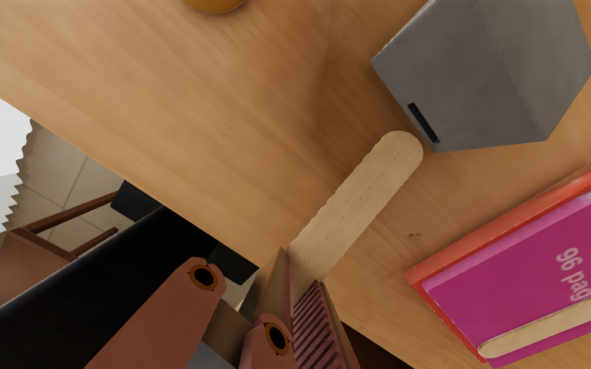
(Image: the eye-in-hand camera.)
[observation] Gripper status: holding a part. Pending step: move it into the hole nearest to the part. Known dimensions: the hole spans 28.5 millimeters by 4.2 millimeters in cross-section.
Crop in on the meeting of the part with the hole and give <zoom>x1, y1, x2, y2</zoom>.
<zoom>270, 80, 470, 280</zoom>
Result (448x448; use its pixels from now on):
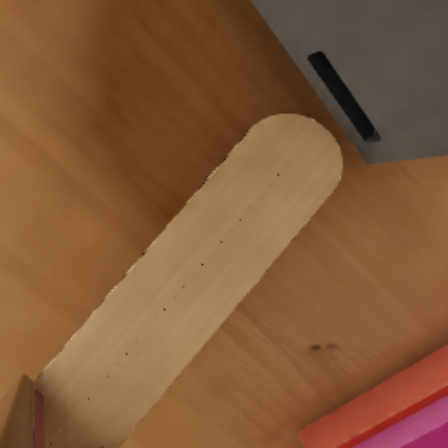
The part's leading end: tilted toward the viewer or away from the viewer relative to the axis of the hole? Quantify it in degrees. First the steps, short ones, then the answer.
Leading end at [319, 125]
50 mm back along its center line: [196, 269]
If it were straight, that would be at [202, 266]
The difference has a component of 6.3 px away from the viewer
At about 1.22 px/mm, that's 6.3 / 1.22 = 5.2 mm
Its rear end leans asin(5.2 / 50) = 6° that way, so its leading end points toward the viewer
Answer: 6° toward
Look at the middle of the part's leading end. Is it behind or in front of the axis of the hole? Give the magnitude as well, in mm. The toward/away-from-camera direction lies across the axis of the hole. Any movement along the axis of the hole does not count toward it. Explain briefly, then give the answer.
Leading end at [319, 125], hole at [345, 99]
Gap along the axis ≈ 3.4 mm
Pushed straight in, it lands at [327, 116]
Its miss has a component of 24.0 px away from the viewer
Scale that way ≈ 3.17 px/mm
Offset = 24.0 / 3.17 = 7.6 mm
Answer: 7.6 mm behind
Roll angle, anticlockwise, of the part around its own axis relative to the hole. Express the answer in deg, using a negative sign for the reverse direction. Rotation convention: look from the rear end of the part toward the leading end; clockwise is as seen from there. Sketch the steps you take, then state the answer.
Across its leading end, its midline runs from [300, 111] to [339, 139]
Matched to the hole, that would run from [306, 108] to [332, 141]
So it's rolled about 22° anticlockwise
Answer: 22
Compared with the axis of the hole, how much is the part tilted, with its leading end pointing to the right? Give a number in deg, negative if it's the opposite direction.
1
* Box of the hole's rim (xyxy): [305, 49, 383, 143]
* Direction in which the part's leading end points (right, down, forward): [0.66, -0.75, 0.04]
